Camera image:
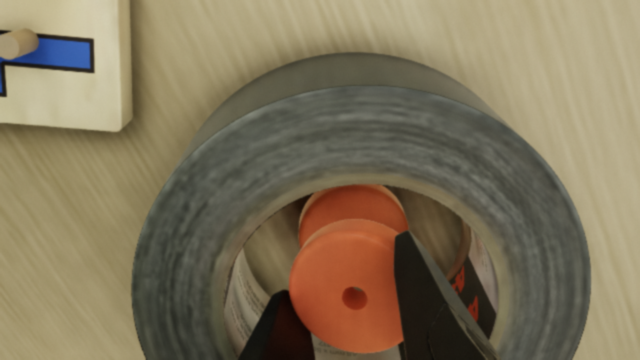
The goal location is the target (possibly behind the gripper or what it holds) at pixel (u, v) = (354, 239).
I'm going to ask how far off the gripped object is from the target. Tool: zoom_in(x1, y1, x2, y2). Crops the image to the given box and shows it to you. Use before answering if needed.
zoom_in(230, 50, 540, 360)
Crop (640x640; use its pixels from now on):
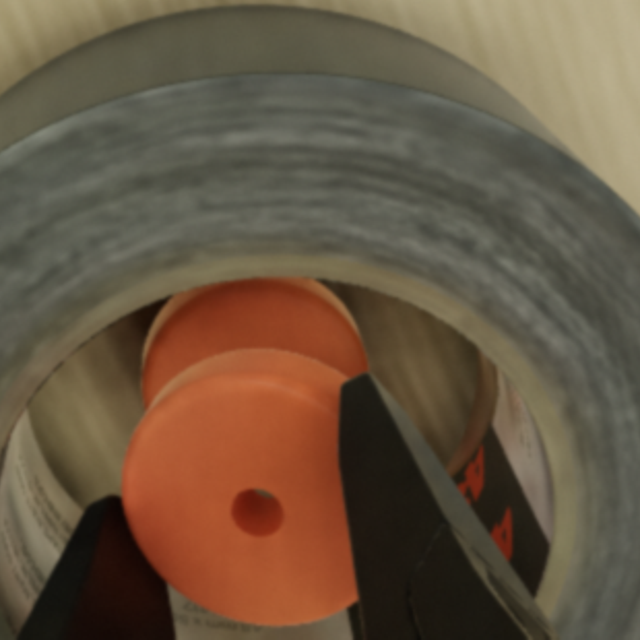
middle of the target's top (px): (256, 390)
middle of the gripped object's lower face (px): (270, 470)
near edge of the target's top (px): (241, 284)
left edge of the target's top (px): (142, 405)
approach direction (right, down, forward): [-0.01, -0.36, 0.93]
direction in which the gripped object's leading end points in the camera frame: [0.25, -0.33, 0.91]
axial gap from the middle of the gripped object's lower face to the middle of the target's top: 32.5 mm
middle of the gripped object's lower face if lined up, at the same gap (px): (270, 497)
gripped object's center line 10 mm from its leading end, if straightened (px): (275, 510)
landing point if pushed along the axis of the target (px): (255, 366)
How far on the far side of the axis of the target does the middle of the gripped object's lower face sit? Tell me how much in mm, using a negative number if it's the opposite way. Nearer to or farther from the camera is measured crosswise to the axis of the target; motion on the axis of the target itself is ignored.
-4.2
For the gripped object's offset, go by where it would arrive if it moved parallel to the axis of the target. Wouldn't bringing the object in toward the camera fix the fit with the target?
No
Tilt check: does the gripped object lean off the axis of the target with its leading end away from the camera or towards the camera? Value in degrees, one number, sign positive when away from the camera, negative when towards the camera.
3
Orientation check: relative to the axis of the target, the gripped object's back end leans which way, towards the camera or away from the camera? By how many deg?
3° towards
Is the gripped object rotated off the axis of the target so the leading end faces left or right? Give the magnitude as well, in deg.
15° right
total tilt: 15°
